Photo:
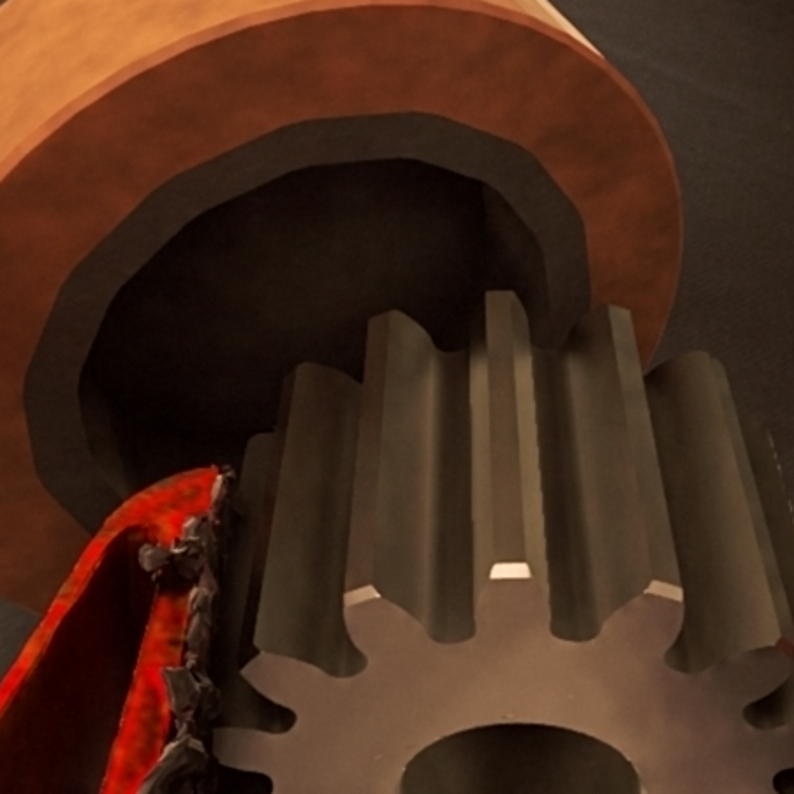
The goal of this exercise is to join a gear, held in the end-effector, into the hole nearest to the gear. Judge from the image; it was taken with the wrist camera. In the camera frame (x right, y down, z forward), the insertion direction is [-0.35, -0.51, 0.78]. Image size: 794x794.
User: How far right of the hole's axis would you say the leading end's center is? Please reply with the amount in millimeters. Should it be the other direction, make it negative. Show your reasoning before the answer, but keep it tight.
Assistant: Leading end at (506, 496), hole at (328, 365)
Gap along the axis ≈ 20.2 mm
Pushed straight in, it lands at (415, 334)
Its miss has a component of 91.5 px right
Scale that way ≈ 10.92 px/mm
Offset = 91.5 / 10.92 = 8.4 mm
So: +8.4

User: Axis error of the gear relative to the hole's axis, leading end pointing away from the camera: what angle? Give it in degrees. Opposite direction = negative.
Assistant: +10

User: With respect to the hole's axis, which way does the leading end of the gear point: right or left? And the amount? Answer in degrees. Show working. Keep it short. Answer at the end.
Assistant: Leading end at (506, 496)
20 mm back along its center line: (516, 725)
If it were straight, that would be at (629, 716)
The difference has a component of 104.6 px left
At about 14.92 px/mm, that's 104.6 / 14.92 = 7.0 mm
Its rear end leans asin(7.0 / 20) = 20° that way, so its leading end points right
So: right, 20 degrees
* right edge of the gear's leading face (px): (769, 433)
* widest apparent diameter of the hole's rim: 495 px
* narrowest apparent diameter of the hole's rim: 345 px
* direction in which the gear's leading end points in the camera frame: [0.04, -0.51, 0.86]
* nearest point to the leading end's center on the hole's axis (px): (407, 535)
